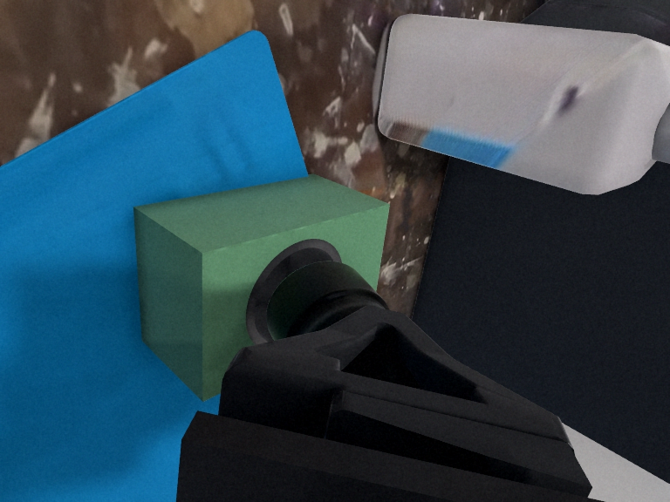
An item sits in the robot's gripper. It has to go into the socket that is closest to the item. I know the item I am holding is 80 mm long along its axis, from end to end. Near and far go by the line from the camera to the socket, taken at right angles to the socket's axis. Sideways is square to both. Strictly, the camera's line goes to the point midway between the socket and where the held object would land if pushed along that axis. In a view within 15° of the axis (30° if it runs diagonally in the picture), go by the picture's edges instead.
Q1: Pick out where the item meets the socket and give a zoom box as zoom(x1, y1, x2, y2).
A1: zoom(170, 170, 480, 480)
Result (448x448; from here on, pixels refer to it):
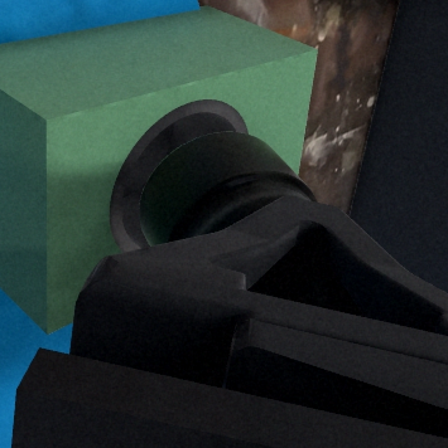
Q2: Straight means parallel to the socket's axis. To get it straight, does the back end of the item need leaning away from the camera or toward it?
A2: Away from the camera
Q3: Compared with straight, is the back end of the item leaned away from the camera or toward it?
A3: Toward the camera
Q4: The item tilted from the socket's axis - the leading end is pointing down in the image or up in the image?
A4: Up
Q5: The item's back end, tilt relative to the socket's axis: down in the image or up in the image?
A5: Down
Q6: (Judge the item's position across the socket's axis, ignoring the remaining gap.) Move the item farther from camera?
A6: Yes
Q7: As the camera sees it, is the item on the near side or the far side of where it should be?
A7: the near side
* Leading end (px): (212, 196)
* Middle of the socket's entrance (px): (185, 182)
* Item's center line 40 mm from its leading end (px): (275, 284)
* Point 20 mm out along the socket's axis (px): (231, 212)
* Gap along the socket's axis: 14.2 mm
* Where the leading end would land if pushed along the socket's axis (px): (180, 176)
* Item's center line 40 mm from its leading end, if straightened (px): (320, 264)
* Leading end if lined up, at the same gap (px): (217, 203)
